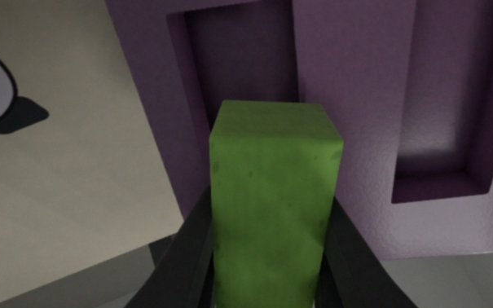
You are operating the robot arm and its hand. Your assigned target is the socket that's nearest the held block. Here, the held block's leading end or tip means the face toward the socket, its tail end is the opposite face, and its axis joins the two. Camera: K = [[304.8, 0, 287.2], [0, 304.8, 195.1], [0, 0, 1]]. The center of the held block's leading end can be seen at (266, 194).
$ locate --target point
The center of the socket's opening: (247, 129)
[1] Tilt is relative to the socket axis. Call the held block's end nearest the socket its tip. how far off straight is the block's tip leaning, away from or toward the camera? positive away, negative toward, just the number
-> +2°
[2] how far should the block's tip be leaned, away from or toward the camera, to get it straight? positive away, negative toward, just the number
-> -2°
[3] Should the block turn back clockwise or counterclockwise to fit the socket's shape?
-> counterclockwise
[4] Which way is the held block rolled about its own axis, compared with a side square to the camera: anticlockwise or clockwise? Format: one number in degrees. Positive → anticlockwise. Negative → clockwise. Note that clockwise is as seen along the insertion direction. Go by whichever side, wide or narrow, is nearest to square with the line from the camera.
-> -5
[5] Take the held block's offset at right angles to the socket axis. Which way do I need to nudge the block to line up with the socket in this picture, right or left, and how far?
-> Left, 9 mm
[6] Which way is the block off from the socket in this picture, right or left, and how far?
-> Right, 9 mm
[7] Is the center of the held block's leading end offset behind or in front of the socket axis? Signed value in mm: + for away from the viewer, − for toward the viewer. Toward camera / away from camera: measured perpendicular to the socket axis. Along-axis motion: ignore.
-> 18
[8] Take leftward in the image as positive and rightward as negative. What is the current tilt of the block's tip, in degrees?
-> 4°
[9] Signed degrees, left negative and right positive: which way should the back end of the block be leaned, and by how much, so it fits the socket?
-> -4°
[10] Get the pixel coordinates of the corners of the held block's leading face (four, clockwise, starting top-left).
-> (218, 96), (321, 102), (299, 262), (224, 262)
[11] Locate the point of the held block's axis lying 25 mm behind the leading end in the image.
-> (268, 245)
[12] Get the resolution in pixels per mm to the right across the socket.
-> 3.2
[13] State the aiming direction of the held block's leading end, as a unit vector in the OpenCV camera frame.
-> [-0.08, -0.53, 0.84]
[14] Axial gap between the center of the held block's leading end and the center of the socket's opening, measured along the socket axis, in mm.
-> 7 mm
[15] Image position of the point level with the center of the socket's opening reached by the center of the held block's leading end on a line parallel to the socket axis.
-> (267, 182)
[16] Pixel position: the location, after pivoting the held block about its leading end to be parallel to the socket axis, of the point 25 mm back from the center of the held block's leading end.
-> (260, 246)
